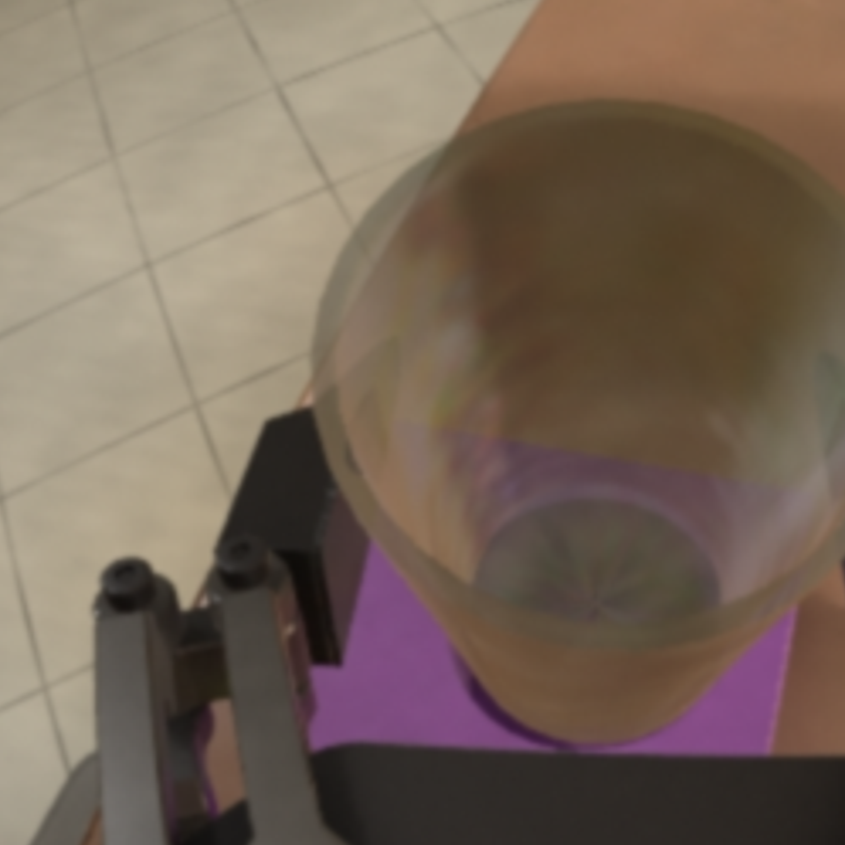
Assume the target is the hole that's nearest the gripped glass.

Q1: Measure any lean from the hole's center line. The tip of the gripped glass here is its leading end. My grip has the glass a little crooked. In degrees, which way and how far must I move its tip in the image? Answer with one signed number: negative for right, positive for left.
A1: -3°
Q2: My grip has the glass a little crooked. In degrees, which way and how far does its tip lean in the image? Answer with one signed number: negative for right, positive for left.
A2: 3°
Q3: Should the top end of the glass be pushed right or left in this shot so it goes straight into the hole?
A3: Left.
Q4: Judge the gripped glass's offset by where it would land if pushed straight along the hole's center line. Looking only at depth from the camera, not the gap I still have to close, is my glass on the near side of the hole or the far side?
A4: It's on the near side.
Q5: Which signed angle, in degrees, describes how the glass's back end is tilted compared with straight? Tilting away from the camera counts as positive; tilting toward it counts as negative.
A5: -13°
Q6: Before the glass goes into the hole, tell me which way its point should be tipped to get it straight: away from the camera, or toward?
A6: Toward
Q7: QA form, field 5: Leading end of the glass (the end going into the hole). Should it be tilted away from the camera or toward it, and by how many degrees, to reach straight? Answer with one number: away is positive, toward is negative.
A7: -13°
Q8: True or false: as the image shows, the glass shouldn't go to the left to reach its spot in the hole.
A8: False
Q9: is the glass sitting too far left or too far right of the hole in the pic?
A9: too far right
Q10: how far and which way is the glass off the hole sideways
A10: 2.4 mm right
